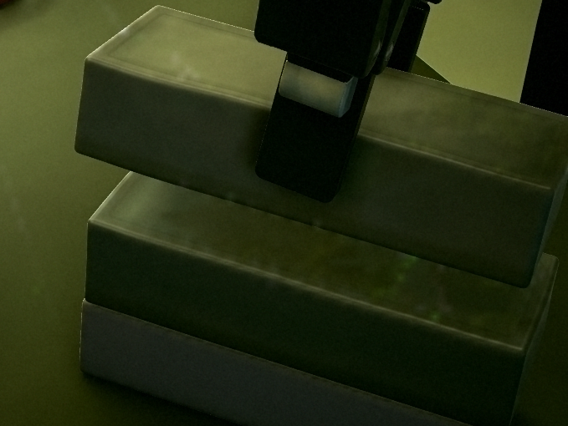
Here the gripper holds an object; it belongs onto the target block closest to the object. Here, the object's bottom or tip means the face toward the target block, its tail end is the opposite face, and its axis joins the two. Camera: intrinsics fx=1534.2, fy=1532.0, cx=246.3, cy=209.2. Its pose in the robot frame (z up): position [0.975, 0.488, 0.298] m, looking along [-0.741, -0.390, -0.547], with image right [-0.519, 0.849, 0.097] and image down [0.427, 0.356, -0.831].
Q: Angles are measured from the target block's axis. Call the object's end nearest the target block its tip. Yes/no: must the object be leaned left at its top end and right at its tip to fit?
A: yes

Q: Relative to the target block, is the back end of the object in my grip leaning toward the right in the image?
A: Yes

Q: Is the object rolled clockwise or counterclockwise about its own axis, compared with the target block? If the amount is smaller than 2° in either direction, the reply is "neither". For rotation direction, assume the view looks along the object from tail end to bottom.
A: neither

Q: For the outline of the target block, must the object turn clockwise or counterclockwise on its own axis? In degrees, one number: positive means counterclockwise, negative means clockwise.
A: -0.5

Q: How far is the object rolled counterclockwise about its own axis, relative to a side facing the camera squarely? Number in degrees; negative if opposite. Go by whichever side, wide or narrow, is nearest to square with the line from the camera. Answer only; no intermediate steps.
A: -12.3

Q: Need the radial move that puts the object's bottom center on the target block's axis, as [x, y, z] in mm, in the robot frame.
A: [-4.3, 2.7, 0.0]

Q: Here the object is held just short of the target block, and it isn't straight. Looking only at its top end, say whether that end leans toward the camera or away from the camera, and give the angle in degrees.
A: Away from the camera, 6.0°

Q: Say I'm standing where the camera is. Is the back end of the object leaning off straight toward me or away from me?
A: Away

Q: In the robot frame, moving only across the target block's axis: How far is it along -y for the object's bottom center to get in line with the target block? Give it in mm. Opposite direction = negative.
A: -3

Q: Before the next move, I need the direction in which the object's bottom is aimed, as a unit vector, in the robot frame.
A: [0.11, 0.00, -0.99]

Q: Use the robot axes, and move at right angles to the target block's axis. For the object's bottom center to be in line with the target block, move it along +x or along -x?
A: -x

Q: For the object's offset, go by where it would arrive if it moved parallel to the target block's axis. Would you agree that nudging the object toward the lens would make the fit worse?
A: Yes

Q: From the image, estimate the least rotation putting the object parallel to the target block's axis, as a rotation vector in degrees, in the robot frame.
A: [0, 6, 0]

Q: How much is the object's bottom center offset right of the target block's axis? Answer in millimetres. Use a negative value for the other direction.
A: -4
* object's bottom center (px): (319, 186)
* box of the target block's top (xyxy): [84, 139, 563, 354]
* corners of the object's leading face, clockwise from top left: (71, 156), (144, 95), (558, 214), (526, 294)
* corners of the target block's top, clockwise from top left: (157, 139), (563, 254), (526, 354), (84, 221)
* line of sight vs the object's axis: 64.0°
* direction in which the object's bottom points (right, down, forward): [-0.15, 0.88, 0.46]
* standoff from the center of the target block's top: 18 mm
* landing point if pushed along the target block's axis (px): (311, 241)
